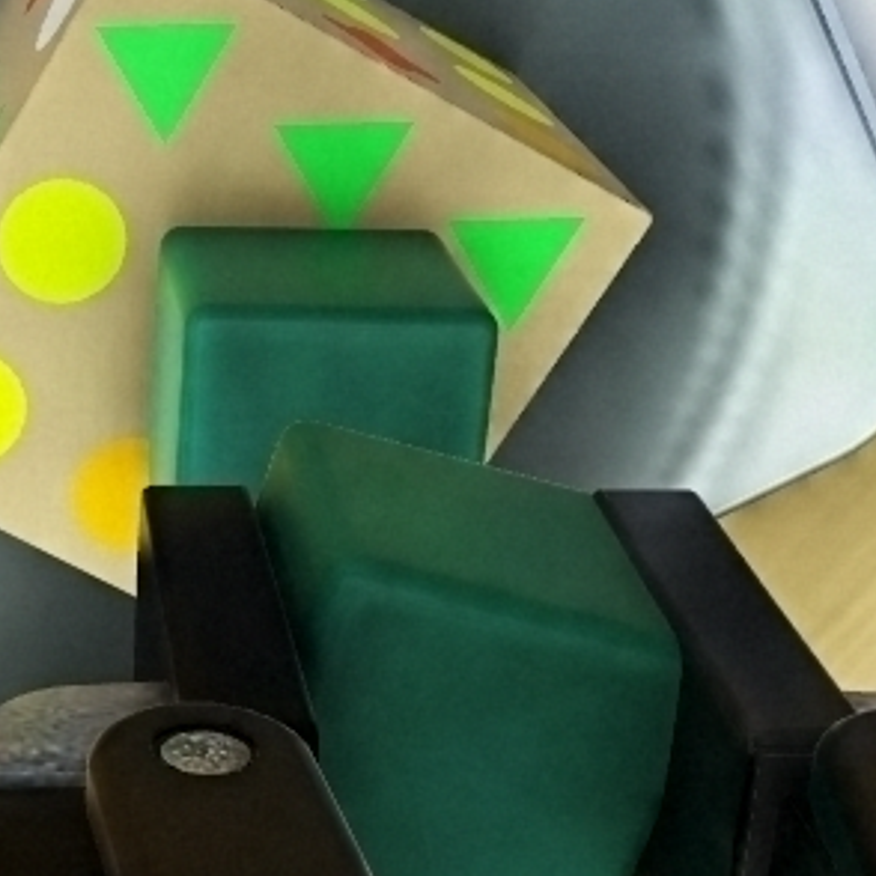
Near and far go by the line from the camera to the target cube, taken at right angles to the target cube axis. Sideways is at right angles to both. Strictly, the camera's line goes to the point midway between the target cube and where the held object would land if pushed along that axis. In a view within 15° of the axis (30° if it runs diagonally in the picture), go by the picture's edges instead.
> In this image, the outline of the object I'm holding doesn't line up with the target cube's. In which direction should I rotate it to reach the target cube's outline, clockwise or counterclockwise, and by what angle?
Counterclockwise, 14.3°.
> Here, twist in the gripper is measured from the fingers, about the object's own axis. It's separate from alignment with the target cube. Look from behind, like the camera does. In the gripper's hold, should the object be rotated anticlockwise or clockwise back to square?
It should be rotated anticlockwise by 15.0 degrees.
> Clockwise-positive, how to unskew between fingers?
-15.0°
